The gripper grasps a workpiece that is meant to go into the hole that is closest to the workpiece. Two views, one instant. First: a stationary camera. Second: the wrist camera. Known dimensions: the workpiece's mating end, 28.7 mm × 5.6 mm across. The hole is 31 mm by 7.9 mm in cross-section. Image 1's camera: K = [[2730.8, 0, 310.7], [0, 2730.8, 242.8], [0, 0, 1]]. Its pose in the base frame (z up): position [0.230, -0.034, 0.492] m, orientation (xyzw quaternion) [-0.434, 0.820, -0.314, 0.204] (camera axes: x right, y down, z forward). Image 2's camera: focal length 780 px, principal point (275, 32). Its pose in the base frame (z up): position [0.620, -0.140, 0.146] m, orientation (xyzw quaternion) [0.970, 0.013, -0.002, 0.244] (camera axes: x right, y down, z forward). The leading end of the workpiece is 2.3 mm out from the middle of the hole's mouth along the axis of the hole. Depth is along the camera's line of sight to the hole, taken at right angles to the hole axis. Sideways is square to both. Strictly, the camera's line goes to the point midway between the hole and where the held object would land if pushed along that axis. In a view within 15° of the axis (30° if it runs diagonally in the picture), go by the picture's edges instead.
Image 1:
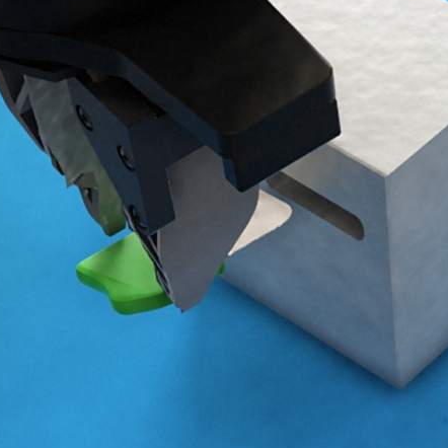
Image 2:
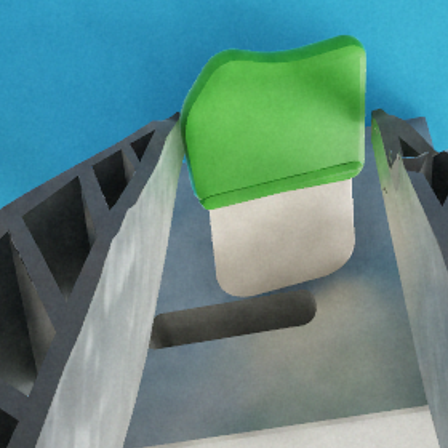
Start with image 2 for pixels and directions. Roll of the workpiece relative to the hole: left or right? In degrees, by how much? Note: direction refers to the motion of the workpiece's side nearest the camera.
Right, 17 deg
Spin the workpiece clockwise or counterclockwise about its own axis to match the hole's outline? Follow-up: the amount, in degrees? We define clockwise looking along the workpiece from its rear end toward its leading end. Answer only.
Clockwise, 17 deg
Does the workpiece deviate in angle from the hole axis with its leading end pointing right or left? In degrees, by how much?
Left, 9 deg
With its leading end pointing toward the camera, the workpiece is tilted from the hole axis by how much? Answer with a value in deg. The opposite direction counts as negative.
-3
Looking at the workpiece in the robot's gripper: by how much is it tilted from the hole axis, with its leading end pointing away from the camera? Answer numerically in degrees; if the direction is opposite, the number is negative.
3
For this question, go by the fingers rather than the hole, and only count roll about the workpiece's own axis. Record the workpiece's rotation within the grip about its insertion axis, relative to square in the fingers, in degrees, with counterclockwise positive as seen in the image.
+16°
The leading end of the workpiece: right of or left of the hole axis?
Right
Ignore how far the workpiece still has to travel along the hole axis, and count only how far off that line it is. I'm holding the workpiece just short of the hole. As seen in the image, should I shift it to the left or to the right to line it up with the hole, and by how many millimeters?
To the left, 11.7 mm
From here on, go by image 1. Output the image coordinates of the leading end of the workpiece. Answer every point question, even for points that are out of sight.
(271, 195)
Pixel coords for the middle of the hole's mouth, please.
(313, 202)
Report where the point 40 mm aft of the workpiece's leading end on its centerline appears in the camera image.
(131, 279)
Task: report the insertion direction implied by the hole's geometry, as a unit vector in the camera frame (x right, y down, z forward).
[0.67, -0.56, 0.48]
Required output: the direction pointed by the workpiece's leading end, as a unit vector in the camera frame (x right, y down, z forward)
[0.79, -0.48, 0.39]
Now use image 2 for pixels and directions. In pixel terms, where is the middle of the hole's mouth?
(230, 319)
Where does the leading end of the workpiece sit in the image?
(289, 285)
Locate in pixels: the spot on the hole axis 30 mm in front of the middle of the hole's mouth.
(180, 188)
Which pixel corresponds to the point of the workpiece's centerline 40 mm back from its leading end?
(273, 94)
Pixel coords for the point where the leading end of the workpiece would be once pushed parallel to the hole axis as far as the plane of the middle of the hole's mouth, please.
(292, 294)
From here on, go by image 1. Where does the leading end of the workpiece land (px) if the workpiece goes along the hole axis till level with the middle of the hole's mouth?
(278, 190)
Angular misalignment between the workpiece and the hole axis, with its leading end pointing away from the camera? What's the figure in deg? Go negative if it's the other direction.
-6
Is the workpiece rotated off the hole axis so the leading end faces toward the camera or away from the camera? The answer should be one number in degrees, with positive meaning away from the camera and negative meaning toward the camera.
-6
